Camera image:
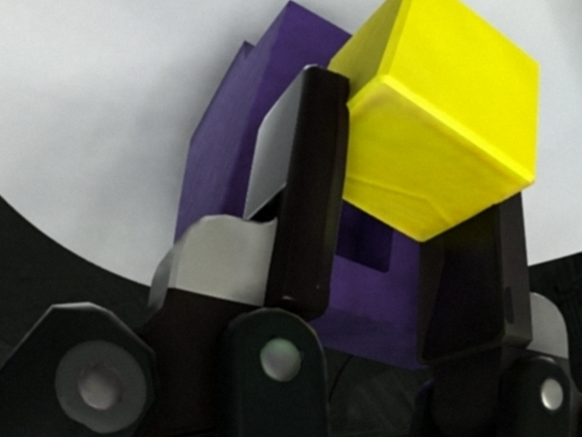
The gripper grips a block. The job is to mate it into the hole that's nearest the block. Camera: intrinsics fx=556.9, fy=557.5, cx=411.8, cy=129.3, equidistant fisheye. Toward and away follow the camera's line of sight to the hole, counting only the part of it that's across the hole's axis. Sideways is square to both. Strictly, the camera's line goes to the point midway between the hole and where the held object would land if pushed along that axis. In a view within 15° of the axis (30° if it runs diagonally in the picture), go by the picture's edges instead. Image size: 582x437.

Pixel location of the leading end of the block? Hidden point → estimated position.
(373, 150)
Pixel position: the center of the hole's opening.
(336, 191)
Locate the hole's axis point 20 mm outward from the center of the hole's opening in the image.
(388, 153)
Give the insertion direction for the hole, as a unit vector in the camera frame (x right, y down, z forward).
[-0.60, 0.45, 0.66]
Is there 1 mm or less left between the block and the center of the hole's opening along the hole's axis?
no
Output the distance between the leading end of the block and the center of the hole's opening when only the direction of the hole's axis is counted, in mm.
19
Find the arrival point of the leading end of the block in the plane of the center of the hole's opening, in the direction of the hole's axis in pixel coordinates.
(324, 187)
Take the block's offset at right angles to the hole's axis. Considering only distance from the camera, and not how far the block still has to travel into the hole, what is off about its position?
It is too close to the camera
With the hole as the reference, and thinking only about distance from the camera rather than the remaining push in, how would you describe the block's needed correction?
Further from the camera
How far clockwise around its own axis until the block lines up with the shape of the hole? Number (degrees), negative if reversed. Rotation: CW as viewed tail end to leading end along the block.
-7
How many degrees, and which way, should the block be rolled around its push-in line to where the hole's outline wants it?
7° counterclockwise.
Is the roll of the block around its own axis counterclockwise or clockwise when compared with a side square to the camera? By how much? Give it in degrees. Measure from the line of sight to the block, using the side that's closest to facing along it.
27 degrees counterclockwise
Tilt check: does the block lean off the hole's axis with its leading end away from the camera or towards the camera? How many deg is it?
0 degrees
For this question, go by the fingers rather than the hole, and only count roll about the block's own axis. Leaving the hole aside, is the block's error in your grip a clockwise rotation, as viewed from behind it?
Yes
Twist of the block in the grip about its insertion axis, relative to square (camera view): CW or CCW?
CW
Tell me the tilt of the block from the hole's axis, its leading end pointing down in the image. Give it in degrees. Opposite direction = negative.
0
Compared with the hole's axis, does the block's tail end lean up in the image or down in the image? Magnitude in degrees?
0 degrees
